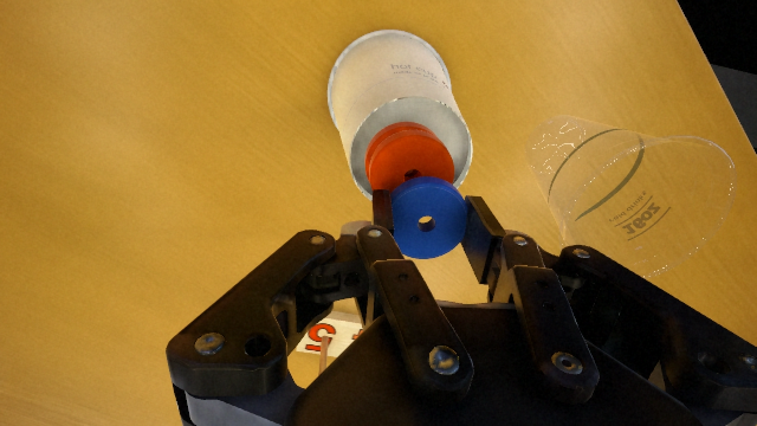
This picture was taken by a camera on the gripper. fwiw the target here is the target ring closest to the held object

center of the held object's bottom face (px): (423, 213)
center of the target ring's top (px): (412, 177)
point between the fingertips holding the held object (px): (423, 210)
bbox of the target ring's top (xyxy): [370, 137, 455, 214]
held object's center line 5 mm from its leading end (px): (425, 219)
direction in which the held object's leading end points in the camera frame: [-0.03, -0.45, 0.89]
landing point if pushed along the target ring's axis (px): (422, 210)

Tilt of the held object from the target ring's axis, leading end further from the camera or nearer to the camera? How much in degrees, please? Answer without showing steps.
5 degrees further

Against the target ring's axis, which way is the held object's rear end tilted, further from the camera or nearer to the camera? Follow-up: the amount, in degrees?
5 degrees nearer

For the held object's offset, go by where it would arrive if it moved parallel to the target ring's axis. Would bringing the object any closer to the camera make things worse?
No

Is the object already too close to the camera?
No

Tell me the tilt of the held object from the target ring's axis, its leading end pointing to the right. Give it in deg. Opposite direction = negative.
1
